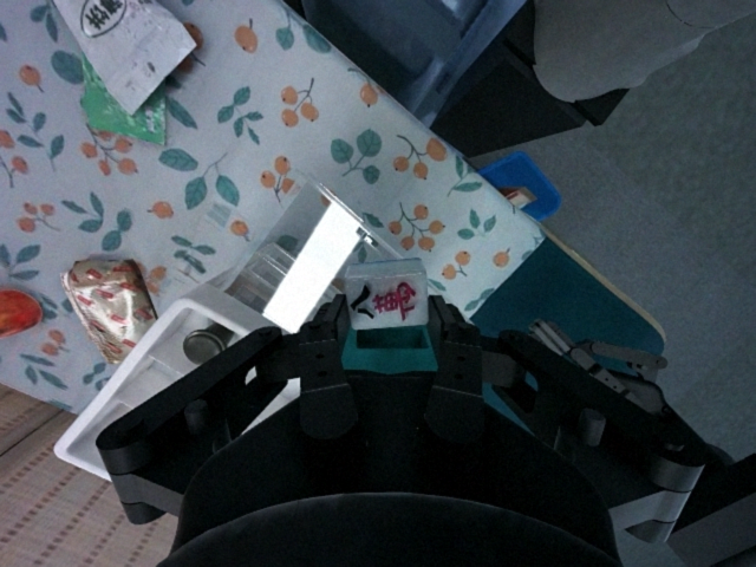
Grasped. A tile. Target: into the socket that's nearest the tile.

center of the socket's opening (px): (391, 338)
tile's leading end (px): (390, 318)
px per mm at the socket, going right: 1.4
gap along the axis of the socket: 25.7 mm
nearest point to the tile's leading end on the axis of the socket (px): (392, 304)
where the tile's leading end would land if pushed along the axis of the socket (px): (388, 355)

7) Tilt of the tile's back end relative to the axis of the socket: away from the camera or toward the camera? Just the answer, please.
toward

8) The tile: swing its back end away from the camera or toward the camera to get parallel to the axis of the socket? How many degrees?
away, 5 degrees

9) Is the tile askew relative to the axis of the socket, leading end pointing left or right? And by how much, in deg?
right, 8 degrees

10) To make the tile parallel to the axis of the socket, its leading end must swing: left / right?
left

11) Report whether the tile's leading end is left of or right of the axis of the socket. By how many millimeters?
left, 1.4 mm

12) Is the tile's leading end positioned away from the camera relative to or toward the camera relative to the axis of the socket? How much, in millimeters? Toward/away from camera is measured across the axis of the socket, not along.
toward, 21.3 mm
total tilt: 9 degrees
